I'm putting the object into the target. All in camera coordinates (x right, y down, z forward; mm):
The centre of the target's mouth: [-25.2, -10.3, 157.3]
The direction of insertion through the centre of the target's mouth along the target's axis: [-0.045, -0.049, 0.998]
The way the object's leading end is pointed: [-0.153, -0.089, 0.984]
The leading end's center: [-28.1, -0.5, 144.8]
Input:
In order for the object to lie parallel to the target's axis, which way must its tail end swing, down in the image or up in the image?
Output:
Up
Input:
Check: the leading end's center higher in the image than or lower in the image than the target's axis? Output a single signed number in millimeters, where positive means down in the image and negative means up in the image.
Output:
9.2
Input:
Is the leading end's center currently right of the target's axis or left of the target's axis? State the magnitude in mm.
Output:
Left, 3.5 mm
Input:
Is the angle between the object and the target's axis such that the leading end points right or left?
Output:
Left
